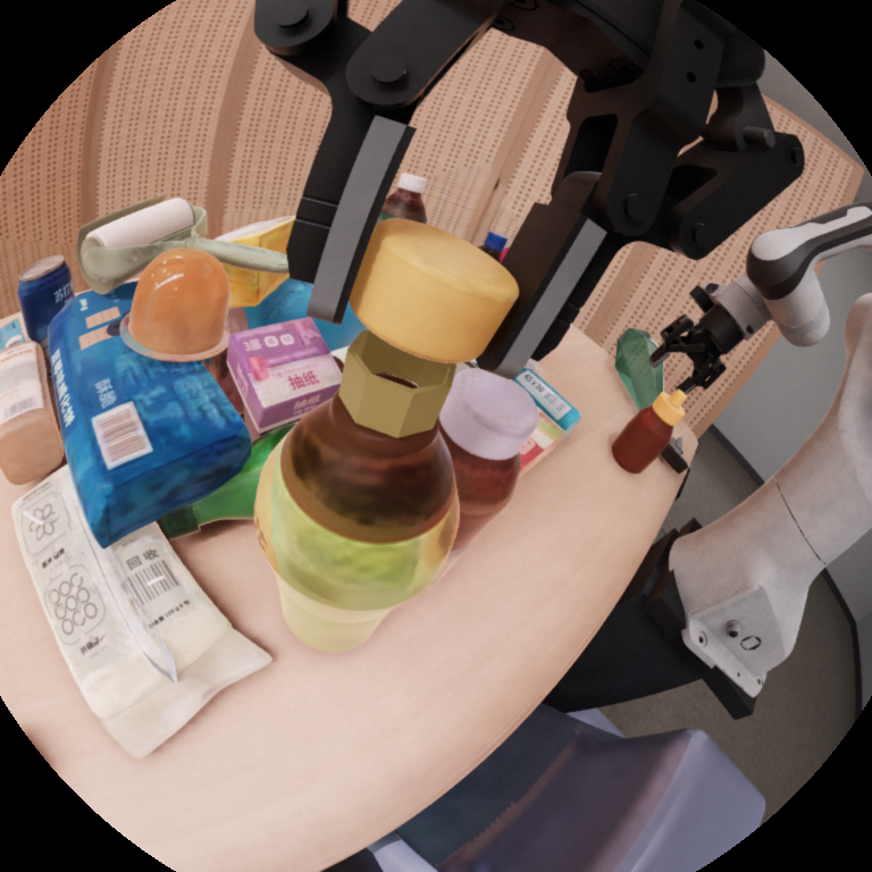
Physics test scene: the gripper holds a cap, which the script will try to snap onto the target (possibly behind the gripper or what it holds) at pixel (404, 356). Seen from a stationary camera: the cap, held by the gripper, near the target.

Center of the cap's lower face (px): [417, 317]
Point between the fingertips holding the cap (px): [424, 303]
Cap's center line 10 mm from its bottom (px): [437, 277]
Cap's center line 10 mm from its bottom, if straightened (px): [432, 274]
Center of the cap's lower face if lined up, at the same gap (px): [417, 317]
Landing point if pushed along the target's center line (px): [404, 355]
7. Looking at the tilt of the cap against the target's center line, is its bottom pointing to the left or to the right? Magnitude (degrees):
7° left
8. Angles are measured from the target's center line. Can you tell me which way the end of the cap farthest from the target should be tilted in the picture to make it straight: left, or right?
Left
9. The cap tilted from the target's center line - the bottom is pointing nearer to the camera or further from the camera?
Further
